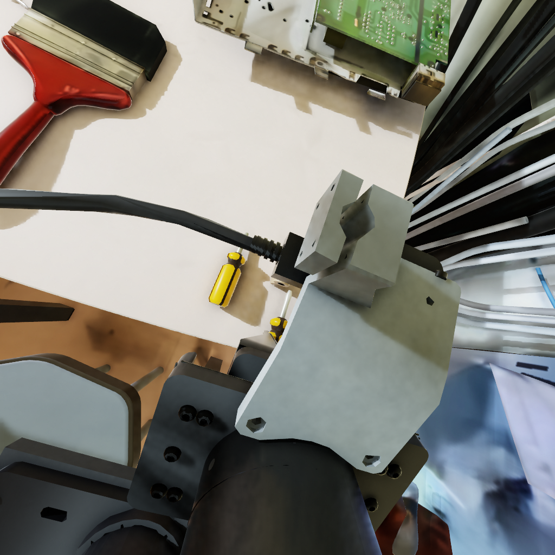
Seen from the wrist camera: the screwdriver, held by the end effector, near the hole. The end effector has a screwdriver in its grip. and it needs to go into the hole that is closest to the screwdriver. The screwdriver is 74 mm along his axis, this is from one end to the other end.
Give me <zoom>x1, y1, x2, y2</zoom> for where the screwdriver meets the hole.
<zoom>240, 250, 340, 350</zoom>
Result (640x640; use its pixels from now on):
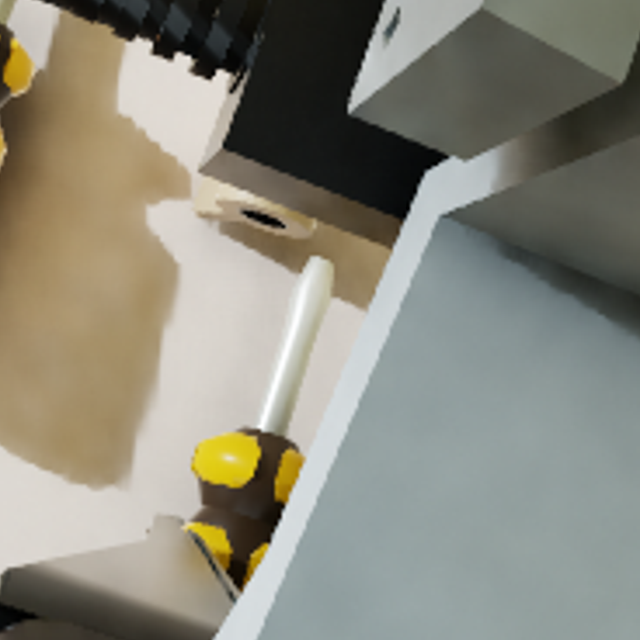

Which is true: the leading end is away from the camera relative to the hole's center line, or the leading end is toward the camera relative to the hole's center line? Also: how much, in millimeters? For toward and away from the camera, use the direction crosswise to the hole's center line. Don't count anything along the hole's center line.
Unclear from this view: somewhere between 9.0 mm toward and 1.0 mm away. I'd look again from closer, or from another side.

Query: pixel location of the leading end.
[321, 261]

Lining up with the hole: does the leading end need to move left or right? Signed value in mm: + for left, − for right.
9.4

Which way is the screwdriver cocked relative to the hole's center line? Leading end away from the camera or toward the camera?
Away

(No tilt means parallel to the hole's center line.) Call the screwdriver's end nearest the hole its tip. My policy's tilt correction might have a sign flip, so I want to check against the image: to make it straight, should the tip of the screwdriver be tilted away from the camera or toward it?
The tip should be tilted toward the camera.

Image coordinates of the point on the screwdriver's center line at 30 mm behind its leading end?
[256, 477]

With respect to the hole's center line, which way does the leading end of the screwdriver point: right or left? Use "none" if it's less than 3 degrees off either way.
none

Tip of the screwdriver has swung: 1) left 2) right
1

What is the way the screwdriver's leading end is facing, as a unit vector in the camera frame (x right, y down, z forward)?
[0.29, -0.89, 0.34]

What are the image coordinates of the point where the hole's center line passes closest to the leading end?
[254, 241]

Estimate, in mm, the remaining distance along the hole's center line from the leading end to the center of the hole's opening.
3.3 mm

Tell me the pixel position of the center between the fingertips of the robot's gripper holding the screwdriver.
[211, 581]

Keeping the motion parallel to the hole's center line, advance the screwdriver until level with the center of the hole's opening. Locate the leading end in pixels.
[329, 238]

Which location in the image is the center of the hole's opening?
[263, 218]
